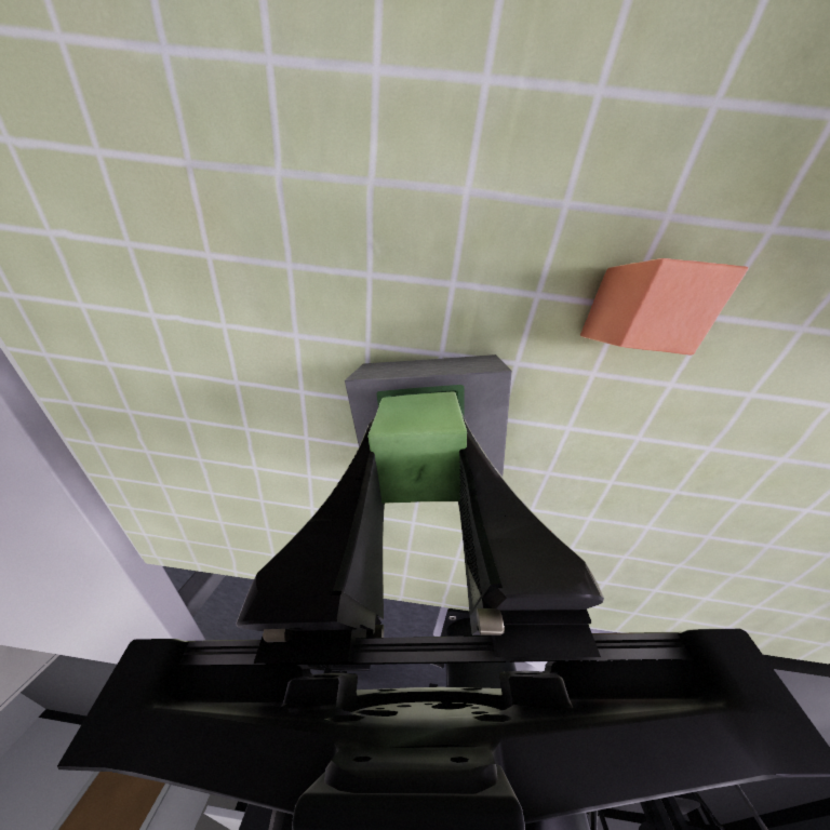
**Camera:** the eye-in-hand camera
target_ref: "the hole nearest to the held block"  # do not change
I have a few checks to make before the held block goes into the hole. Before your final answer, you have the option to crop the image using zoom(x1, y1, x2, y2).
zoom(330, 320, 490, 480)
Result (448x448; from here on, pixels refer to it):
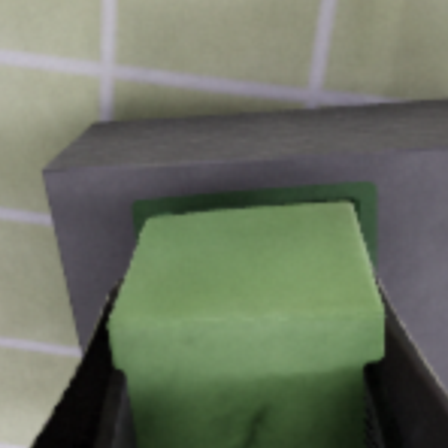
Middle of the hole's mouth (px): (257,297)
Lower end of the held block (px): (252,297)
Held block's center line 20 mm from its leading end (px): (252,360)
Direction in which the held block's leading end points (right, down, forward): [0.02, -0.43, 0.90]
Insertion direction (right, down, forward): [0.09, -0.43, 0.90]
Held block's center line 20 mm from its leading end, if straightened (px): (243,360)
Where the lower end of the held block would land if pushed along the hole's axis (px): (257,268)

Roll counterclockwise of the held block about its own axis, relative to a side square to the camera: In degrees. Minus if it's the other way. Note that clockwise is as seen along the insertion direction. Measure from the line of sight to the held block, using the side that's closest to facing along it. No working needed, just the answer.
3

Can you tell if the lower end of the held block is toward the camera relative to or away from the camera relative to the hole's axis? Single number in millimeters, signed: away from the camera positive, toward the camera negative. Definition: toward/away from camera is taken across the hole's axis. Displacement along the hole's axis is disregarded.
-6

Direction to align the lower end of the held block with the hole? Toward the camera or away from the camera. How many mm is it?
Away, 6 mm

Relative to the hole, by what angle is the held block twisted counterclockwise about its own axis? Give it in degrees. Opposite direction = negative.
-1

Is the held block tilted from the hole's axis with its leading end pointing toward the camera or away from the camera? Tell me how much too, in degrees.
Away, 1°

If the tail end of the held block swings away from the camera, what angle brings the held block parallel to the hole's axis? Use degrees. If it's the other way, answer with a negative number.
1
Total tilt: 4°
